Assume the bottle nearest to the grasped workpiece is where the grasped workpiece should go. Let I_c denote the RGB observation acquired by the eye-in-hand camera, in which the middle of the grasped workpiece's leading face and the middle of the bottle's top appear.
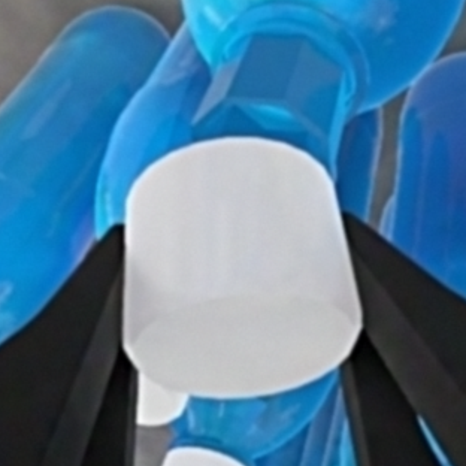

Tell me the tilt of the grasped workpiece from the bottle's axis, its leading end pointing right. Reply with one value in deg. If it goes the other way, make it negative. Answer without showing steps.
-20
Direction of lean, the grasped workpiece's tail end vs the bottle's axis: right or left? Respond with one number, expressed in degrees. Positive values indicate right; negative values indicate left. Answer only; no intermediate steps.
20
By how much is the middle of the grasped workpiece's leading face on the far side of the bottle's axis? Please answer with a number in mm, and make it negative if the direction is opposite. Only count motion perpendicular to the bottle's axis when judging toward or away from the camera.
-3.5
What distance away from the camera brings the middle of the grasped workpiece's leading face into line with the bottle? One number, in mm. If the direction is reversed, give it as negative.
3.5
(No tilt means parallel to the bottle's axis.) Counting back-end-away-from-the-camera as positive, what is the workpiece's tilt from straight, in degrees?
2 degrees
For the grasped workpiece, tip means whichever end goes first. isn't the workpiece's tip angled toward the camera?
yes
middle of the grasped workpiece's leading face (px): (231, 210)
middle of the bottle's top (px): (260, 155)
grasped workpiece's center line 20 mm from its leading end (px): (242, 326)
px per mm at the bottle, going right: 5.9
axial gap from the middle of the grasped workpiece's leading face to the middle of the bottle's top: 17.7 mm
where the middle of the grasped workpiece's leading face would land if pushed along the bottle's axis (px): (257, 137)
